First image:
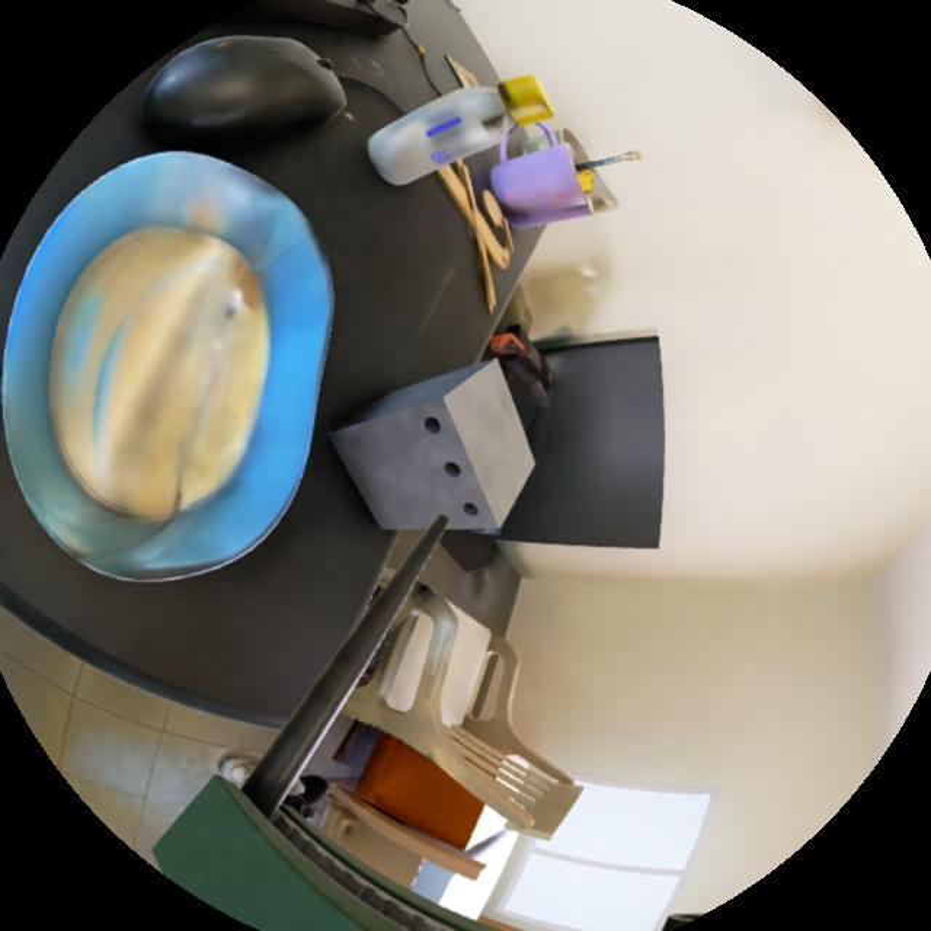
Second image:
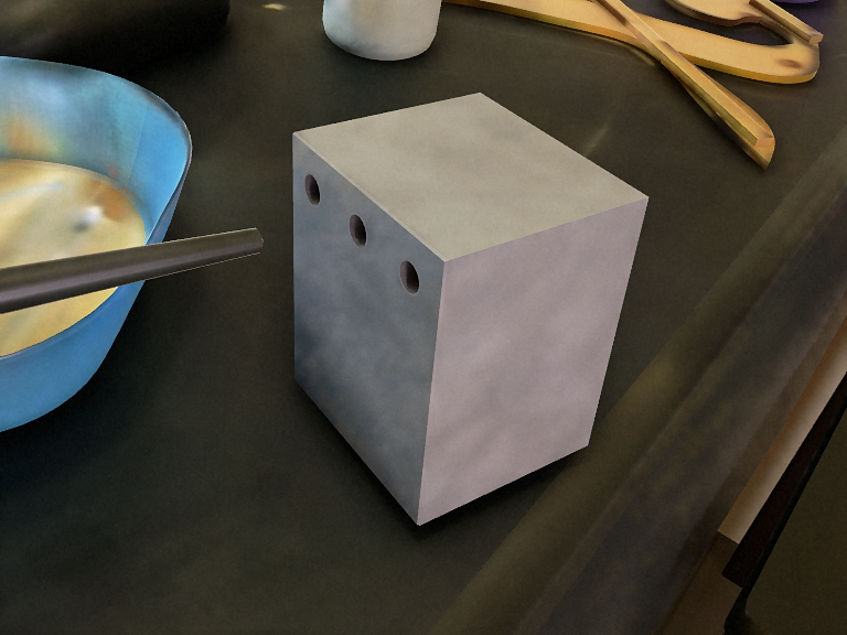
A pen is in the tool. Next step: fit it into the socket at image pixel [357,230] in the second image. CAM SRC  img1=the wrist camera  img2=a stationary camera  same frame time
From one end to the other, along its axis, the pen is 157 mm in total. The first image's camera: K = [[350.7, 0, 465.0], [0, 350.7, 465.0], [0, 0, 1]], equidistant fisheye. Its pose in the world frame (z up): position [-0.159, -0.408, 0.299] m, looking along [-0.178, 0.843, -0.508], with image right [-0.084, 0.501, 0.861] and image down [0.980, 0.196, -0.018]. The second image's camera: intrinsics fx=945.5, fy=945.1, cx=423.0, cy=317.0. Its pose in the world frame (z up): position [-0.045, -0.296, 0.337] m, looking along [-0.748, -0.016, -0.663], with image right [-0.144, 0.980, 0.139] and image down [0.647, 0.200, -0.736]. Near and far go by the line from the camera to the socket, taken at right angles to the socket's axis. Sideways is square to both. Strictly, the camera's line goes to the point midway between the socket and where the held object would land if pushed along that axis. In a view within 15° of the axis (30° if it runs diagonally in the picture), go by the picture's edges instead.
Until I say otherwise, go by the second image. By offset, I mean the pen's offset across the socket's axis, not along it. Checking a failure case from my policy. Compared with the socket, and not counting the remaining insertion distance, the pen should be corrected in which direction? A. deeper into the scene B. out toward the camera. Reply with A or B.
A

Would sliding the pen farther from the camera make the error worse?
No

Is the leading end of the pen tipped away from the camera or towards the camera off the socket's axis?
away

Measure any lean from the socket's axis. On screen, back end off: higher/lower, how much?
Higher, 4°

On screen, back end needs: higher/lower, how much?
Lower, 4°
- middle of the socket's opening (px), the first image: (452, 469)
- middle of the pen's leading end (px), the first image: (443, 517)
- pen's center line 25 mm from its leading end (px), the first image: (402, 582)
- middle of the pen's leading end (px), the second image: (262, 239)
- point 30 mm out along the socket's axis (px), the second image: (197, 276)
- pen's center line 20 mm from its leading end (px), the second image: (139, 263)
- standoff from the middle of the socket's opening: 20.4 mm
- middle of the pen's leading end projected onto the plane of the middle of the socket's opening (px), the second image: (372, 209)
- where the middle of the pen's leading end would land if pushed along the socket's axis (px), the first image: (473, 478)

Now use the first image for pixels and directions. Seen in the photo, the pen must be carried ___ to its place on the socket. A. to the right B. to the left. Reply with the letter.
B

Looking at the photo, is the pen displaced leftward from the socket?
No
